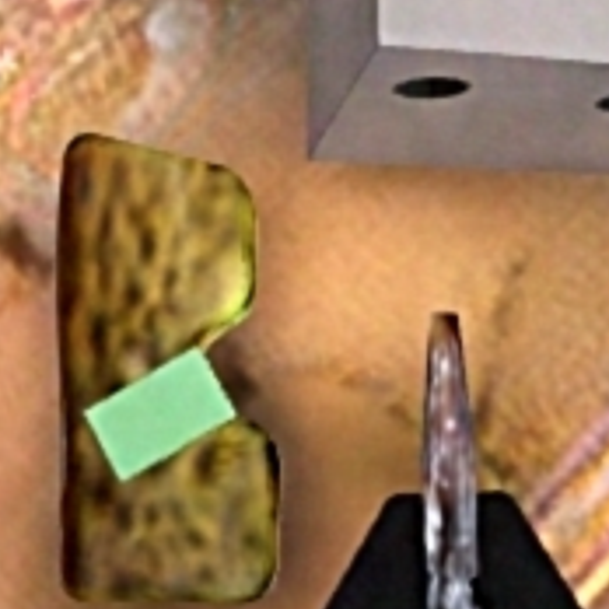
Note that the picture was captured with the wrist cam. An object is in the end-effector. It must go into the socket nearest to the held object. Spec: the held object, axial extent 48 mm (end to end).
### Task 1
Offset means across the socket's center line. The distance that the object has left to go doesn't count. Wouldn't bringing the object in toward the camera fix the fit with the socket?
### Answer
No
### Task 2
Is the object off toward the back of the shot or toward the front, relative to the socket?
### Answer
Toward the front
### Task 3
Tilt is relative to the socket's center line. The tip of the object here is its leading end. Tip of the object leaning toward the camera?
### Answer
Yes
